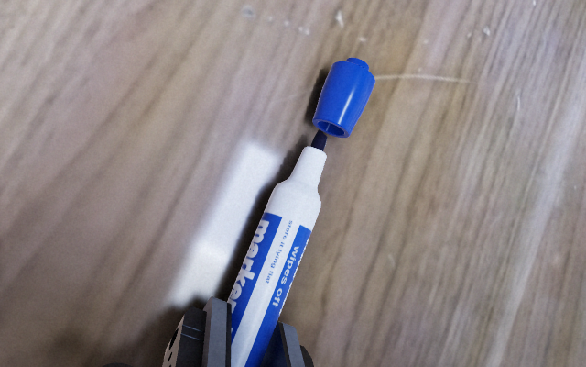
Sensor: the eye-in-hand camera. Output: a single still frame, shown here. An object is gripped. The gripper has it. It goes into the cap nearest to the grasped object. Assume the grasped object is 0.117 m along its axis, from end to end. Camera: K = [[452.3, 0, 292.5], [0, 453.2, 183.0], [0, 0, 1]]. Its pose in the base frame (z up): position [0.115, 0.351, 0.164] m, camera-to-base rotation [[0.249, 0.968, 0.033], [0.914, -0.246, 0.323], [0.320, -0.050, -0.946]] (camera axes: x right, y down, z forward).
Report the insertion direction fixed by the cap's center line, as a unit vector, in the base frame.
[-0.77, 0.63, 0.00]
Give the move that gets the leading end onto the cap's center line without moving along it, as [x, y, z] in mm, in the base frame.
[2.4, 2.9, -2.7]
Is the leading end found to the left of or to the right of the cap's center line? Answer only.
left
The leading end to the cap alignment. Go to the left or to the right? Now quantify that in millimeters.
3 mm right
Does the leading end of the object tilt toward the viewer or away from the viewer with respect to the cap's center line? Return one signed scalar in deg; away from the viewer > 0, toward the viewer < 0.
1
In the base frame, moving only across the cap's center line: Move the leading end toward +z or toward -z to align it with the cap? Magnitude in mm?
3 mm -z
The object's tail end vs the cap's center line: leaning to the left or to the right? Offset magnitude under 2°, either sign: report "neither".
neither
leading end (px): (322, 129)
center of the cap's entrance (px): (330, 128)
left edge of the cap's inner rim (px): (317, 123)
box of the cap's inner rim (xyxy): [317, 121, 343, 135]
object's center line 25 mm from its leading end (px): (297, 192)
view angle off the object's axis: 71°
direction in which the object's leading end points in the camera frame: [0.37, -0.91, 0.20]
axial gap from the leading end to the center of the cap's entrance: 3 mm
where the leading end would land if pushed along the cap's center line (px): (325, 122)
